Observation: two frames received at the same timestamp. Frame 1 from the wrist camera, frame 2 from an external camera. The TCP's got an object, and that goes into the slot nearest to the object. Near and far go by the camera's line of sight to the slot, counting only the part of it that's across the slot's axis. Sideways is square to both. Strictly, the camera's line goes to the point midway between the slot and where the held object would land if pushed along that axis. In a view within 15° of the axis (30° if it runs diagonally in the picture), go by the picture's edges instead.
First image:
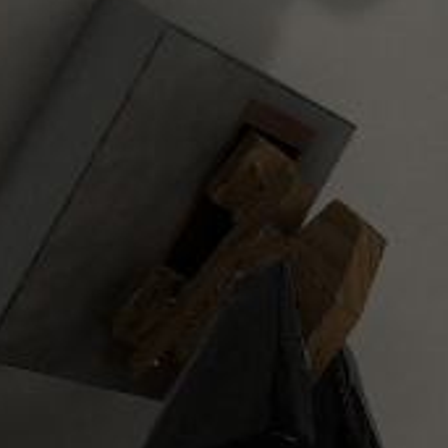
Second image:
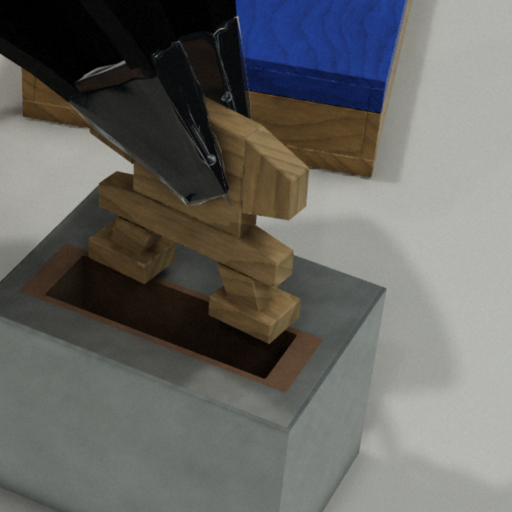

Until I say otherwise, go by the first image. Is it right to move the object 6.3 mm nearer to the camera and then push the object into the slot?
Not yet. That move goes the wrong way. Tilt the object's rear end 2 deg to the right, pivoting on its leading end. Turn it 9 deg anticlockwise, as seen from its rear end. Shift the object 6.3 mm further from the camera. Then guide it straight in.
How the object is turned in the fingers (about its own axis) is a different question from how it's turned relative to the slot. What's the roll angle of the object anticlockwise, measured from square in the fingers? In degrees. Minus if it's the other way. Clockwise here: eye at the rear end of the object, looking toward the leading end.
1
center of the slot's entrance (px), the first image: [212, 243]
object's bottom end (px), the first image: [196, 235]
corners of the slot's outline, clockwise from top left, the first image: [243, 121], [300, 149], [181, 359], [118, 342]
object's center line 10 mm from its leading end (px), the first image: [213, 262]
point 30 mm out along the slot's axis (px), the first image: [277, 328]
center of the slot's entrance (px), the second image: [170, 314]
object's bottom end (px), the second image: [192, 287]
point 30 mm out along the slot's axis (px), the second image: [176, 196]
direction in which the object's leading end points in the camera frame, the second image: [-0.07, 0.78, 0.62]
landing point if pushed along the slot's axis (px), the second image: [191, 300]
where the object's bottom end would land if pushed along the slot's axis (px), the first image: [190, 227]
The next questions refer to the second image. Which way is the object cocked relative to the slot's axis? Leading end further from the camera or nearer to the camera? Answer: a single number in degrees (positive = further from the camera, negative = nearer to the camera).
-2
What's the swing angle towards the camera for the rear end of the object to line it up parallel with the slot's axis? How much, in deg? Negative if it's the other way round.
2
